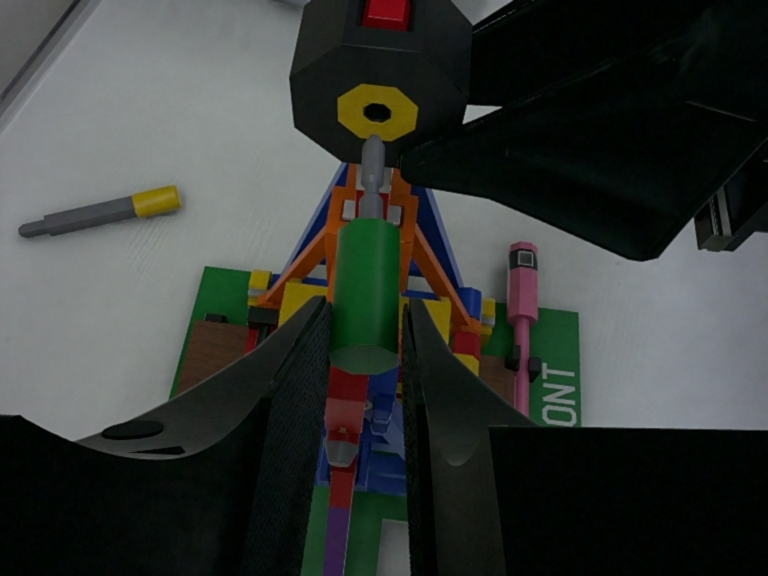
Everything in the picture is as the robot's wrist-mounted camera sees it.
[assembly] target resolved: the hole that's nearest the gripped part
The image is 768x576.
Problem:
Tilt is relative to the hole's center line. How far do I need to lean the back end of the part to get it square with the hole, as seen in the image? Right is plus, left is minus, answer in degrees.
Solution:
-3°
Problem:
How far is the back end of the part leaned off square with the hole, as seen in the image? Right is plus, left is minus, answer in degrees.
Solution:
3°
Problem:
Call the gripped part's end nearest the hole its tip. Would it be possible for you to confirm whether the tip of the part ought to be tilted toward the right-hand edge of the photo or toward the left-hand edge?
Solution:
It ought to be tilted toward the right-hand edge.
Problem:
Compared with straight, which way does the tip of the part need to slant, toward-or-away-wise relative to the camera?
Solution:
Toward the camera
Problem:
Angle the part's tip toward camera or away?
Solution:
toward
